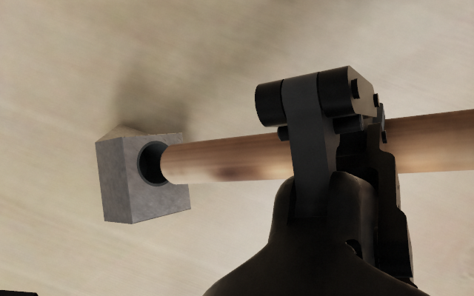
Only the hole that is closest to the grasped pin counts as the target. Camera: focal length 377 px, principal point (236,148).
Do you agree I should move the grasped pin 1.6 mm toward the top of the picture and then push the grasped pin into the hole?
No. Swing the grasped pin's tail end 14° to the near side, pivoting on its leading end. Then make that move, and slide it straight in.
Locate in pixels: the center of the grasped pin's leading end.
(171,164)
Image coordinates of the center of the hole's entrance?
(157,163)
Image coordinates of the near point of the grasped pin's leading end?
(159,165)
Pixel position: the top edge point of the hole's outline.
(155,143)
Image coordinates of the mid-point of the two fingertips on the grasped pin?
(366,146)
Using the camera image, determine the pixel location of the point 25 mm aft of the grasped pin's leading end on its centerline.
(201,162)
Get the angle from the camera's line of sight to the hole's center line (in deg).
33
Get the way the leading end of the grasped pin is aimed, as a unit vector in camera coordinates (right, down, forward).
[-0.86, 0.09, 0.51]
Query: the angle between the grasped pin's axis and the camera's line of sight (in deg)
49
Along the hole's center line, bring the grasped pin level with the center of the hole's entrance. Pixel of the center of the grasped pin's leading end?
(156,165)
